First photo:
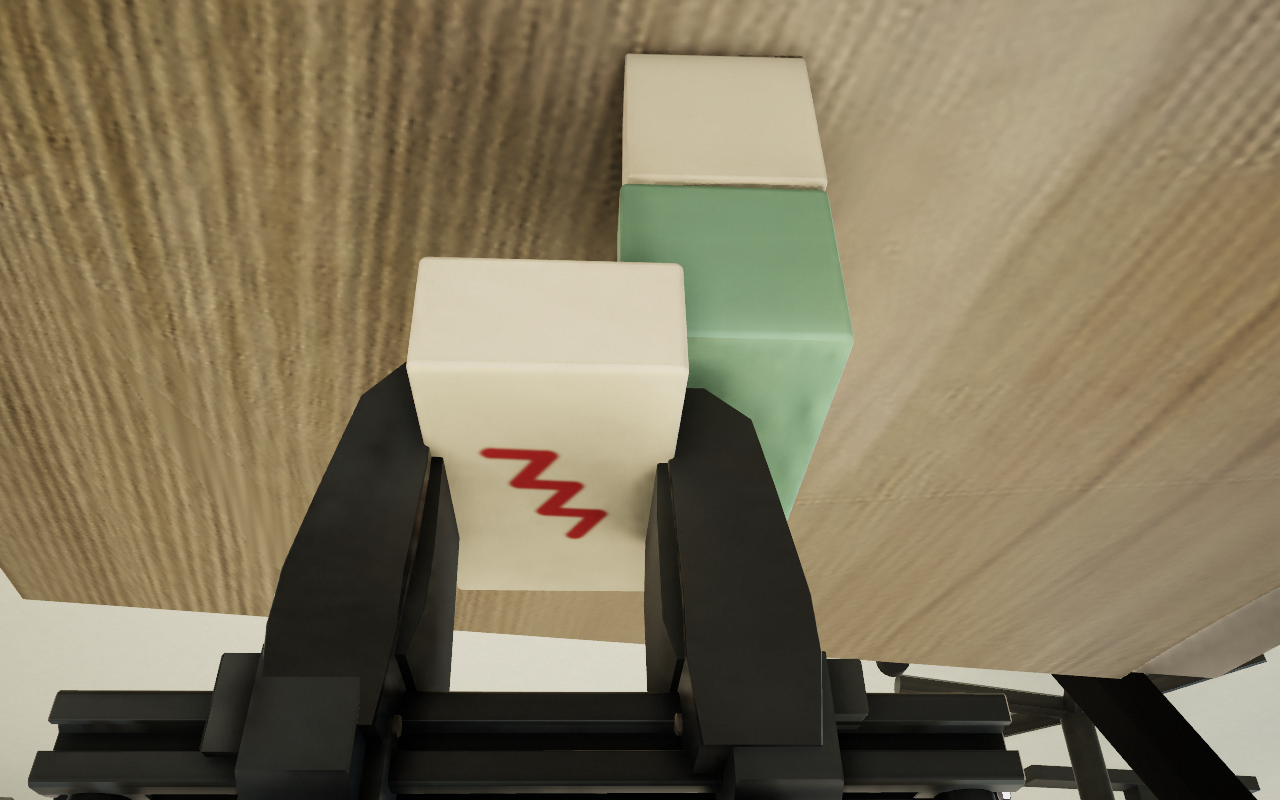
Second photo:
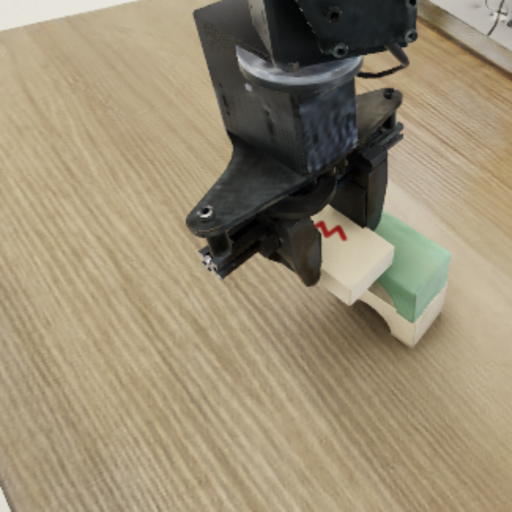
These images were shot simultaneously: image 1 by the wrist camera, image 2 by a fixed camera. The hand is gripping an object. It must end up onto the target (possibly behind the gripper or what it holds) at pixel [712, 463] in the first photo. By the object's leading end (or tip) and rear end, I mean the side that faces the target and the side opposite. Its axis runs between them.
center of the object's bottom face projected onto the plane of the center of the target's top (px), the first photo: (556, 388)
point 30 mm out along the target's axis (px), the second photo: (388, 203)
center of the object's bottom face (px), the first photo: (555, 403)
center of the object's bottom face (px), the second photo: (325, 249)
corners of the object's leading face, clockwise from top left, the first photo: (418, 253), (687, 260), (648, 505), (464, 503)

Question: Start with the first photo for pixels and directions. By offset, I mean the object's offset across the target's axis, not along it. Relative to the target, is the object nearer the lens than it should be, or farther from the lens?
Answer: Nearer

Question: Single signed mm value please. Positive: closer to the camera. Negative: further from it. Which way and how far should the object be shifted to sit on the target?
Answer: -20
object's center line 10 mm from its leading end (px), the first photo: (554, 468)
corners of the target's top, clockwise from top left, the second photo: (319, 229), (362, 194), (453, 252), (415, 295)
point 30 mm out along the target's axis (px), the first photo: (725, 652)

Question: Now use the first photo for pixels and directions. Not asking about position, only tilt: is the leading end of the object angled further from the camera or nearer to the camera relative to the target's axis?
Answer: nearer

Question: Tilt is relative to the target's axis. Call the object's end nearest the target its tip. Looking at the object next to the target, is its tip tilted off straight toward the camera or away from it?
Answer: Its tip is tilted off toward the camera.
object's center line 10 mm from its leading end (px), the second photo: (324, 237)
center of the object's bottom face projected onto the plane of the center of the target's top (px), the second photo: (325, 252)
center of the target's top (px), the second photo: (386, 241)

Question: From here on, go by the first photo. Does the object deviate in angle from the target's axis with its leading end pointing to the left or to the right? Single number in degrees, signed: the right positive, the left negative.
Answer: 0

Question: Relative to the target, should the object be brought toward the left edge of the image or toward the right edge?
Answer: It should be brought toward the right edge.

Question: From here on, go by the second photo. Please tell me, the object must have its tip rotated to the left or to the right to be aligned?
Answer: To the right.

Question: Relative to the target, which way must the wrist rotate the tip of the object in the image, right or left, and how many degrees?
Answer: Right, 2 degrees
